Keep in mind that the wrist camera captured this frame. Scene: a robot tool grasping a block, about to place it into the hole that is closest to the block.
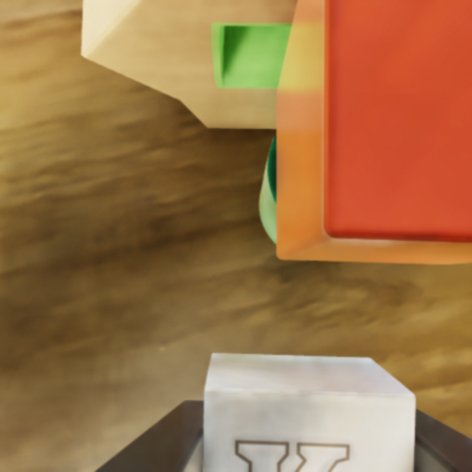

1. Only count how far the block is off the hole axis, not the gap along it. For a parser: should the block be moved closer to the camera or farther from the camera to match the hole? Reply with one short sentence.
It should be moved farther from the camera.
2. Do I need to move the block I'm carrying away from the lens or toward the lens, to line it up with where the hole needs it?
I need to move it away from the lens.
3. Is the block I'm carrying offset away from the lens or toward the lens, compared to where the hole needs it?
It's offset toward the lens.
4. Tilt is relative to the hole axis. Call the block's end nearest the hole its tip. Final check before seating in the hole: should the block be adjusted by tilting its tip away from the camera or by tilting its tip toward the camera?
It should be adjusted by tilting its tip 3° away from the camera.
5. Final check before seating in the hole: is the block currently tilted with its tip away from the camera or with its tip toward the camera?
It is tilted with its tip 3° toward the camera.
